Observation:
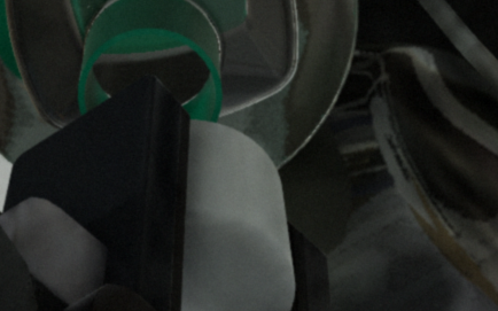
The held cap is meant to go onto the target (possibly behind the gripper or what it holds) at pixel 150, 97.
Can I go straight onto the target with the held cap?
No. Tilt the held cap's back end 8 degrees closer to the camera, pivoting on its leading end. Move the held cap 0.005 m left and 0.002 m closer to the camera. Then push it straight on.
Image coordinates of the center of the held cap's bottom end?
(186, 200)
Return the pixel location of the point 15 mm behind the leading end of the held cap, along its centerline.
(189, 279)
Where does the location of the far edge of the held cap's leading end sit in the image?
(185, 274)
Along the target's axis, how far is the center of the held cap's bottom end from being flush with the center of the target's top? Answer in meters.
0.028 m
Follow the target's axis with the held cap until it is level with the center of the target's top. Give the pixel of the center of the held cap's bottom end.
(183, 108)
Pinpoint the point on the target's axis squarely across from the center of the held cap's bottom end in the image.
(147, 187)
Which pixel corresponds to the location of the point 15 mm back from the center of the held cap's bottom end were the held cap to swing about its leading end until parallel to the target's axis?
(187, 263)
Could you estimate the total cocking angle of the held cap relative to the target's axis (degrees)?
8 degrees
